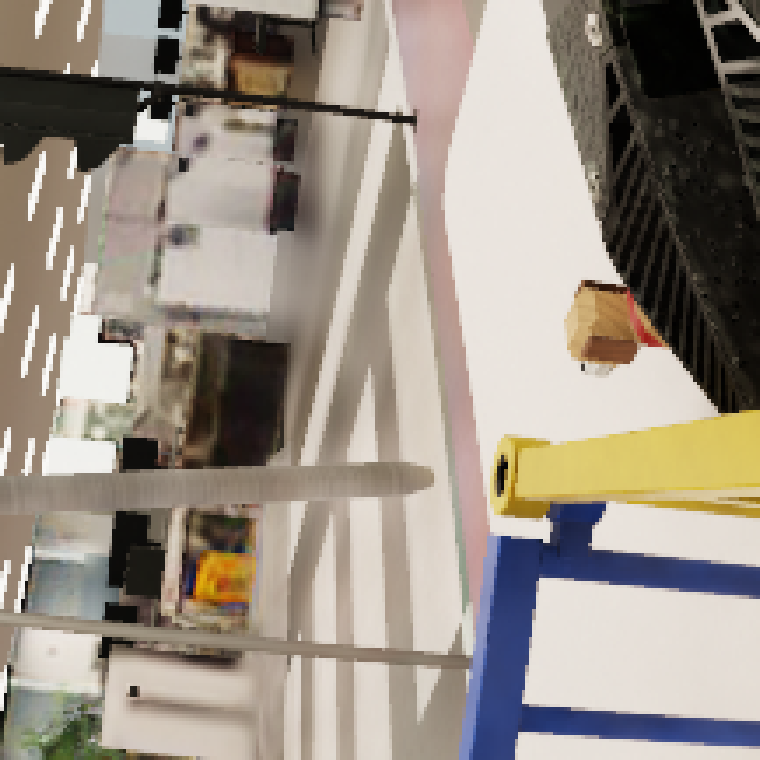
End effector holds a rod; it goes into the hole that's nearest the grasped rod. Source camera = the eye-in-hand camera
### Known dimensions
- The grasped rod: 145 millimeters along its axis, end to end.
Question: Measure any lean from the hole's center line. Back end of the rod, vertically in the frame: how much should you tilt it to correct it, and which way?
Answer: 8°, up

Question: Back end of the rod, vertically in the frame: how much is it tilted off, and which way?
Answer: 8°, down

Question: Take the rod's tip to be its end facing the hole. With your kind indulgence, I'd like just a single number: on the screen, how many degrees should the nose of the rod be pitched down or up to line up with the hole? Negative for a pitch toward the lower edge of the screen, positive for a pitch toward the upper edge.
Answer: -8°

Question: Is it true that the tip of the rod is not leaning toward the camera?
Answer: Yes

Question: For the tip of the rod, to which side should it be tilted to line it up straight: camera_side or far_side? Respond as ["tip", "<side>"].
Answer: ["tip", "camera_side"]

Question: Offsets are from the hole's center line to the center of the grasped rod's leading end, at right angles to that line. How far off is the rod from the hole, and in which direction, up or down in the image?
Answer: 1.9 mm down
